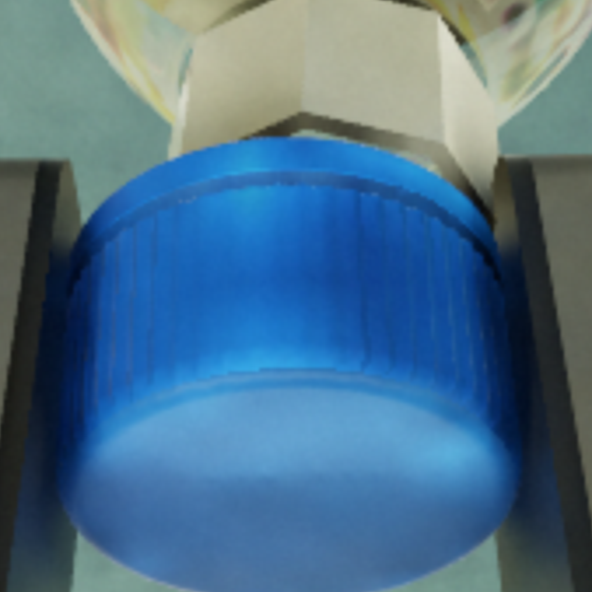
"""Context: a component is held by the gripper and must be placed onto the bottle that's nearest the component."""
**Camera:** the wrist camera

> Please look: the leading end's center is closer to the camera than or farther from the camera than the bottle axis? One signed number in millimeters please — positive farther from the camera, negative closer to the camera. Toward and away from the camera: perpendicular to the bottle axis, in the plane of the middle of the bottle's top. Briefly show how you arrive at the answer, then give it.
Leading end at [284, 286], bottle at [325, 249]
Gap along the axis ≈ 2.5 mm
Pushed straight on, it lands at [285, 261]
Its miss has a component of 13.6 px farther from the camera
Scale that way ≈ 9.9 px/mm
Offset = 13.6 / 9.9 = 1.4 mm
Final answer: 1.4
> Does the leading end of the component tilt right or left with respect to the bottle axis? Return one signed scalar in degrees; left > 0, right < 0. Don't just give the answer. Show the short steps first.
Leading end at [284, 286]
10 mm back along its center line: [286, 403]
If it were straight, that would be at [277, 395]
The difference has a component of 9.3 px right
At about 15.02 px/mm, that's 9.3 / 15.02 = 0.6 mm
Its back end leans asin(0.6 / 10) = 3° that way, so its leading end points left
Final answer: 3
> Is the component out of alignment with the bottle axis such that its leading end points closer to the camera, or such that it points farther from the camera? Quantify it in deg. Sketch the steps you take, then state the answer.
If it were straight, the component would be seen about 46° from end-on
It's seen about 51° from end-on
Its back end leans 51 - 46 = 5° farther from the camera, so its leading end points closer to the camera
Final answer: 5° closer
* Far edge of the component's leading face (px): [279, 408]
